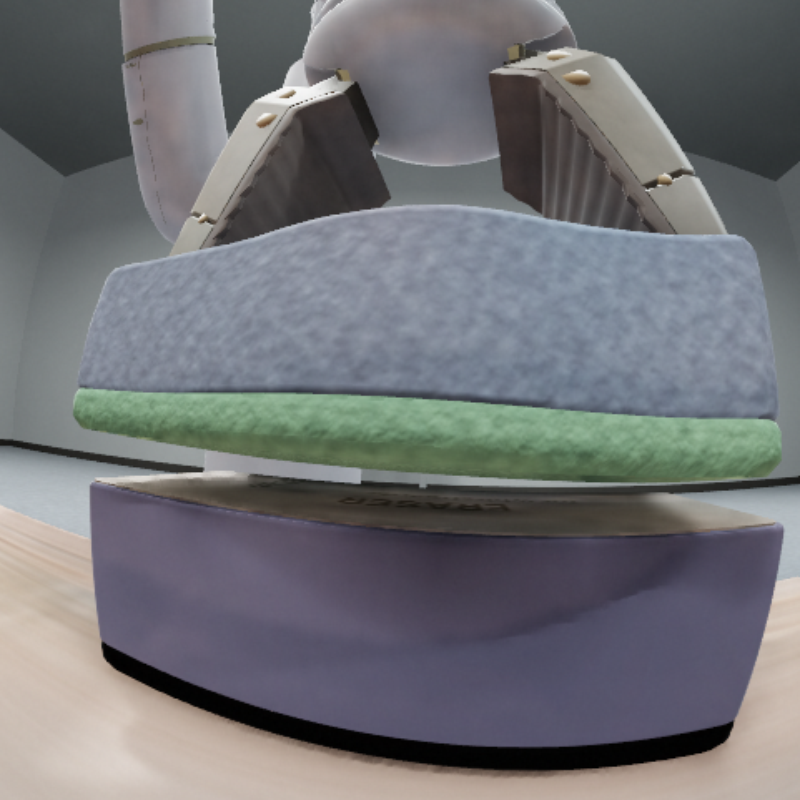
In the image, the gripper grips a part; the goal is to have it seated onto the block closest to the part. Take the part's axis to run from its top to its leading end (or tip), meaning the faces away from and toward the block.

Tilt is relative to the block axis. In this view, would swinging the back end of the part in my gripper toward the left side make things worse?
No
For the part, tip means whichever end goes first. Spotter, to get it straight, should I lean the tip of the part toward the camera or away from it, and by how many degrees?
Away from the camera, 4.8°
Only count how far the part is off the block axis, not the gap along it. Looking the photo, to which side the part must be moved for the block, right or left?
Right
